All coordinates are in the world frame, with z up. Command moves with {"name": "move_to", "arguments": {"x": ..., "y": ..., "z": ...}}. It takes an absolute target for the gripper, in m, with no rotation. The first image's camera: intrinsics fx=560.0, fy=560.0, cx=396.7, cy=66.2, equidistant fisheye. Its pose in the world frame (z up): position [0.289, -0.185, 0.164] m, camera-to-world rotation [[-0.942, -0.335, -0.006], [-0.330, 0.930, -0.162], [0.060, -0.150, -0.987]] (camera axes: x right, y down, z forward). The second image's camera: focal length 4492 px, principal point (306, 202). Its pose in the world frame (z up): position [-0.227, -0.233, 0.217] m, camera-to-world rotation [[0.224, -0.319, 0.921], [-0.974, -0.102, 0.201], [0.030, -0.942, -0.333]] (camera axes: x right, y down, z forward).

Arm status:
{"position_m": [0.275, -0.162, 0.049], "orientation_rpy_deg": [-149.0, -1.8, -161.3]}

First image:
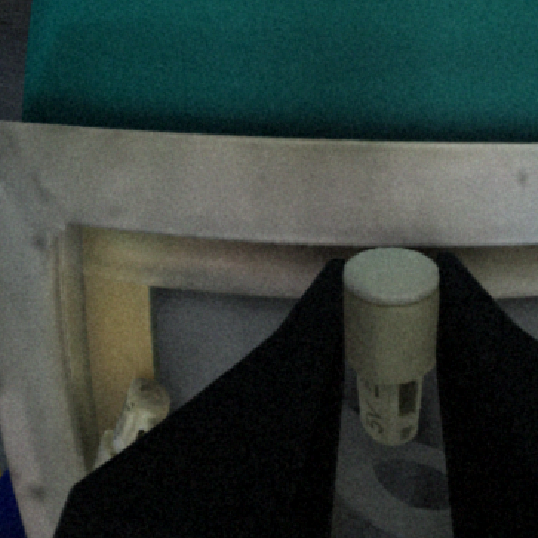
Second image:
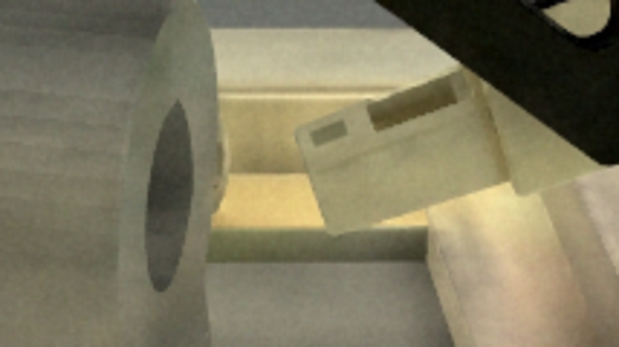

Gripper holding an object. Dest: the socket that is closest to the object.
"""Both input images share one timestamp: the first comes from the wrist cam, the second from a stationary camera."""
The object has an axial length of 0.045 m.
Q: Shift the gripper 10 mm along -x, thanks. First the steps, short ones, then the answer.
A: Now at [0.275, -0.162, 0.049]
Move by [-0.010, 0.000, 0.000]
x: 0.275 - 0.010 = 0.265
y: -0.162 + 0.000 = -0.162
z: 0.049 + 0.000 = 0.049
Answer: {"name": "move_to", "arguments": {"x": 0.265, "y": -0.162, "z": 0.049}}
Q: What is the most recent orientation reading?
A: [-149.0, -1.8, -161.3]
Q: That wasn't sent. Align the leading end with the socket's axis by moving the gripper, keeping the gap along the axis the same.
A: {"name": "move_to", "arguments": {"x": 0.263, "y": -0.162, "z": 0.050}}
